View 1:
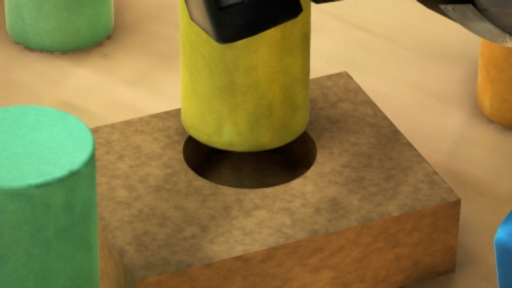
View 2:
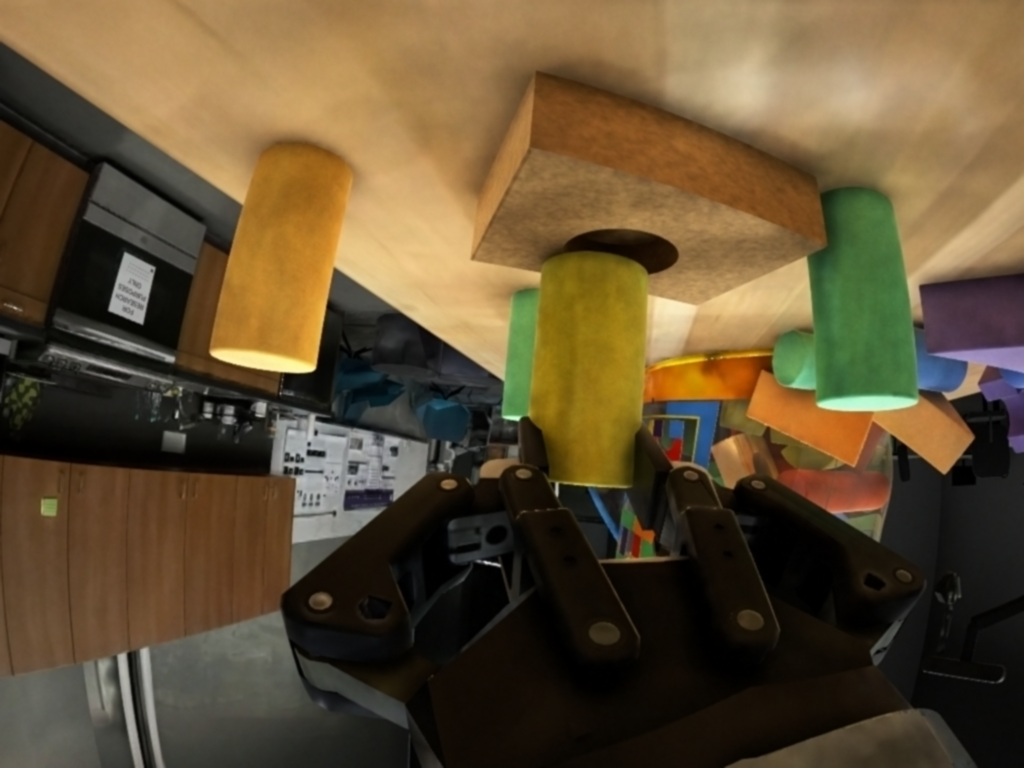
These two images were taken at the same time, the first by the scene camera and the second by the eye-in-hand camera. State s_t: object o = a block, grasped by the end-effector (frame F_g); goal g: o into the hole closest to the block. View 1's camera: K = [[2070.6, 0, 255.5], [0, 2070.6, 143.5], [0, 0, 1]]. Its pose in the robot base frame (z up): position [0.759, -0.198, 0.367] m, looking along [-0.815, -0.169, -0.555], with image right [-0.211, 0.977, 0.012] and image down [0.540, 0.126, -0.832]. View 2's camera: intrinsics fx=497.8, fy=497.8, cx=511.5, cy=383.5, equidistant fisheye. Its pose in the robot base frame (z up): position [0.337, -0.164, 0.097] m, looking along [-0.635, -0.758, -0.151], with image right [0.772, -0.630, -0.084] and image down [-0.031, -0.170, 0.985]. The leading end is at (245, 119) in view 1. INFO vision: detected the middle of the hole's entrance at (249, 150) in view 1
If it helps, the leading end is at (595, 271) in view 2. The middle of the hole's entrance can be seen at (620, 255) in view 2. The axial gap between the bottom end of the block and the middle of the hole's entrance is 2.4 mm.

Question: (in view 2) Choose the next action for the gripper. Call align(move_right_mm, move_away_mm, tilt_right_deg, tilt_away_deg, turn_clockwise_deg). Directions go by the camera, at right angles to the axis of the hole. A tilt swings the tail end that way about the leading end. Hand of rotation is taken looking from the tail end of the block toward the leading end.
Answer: align(8.8, -9.8, 1, -1, 0)

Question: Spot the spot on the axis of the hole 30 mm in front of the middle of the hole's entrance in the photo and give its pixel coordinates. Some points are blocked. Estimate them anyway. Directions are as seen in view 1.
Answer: (250, 63)

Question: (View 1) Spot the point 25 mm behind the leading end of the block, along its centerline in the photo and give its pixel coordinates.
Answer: (245, 46)

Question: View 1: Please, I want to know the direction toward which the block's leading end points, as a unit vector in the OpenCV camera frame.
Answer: [-0.01, 0.85, 0.53]

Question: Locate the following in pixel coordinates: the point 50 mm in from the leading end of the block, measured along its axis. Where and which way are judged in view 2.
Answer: (585, 411)

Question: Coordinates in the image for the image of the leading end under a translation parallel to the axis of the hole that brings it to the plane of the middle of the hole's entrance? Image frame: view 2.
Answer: (595, 265)

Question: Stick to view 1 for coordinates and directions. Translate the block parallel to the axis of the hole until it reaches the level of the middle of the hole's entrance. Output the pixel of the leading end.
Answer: (245, 126)

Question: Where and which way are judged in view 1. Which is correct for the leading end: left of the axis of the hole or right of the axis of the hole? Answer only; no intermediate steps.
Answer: Left

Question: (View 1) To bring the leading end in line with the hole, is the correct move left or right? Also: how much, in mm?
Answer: Right, 1.5 mm
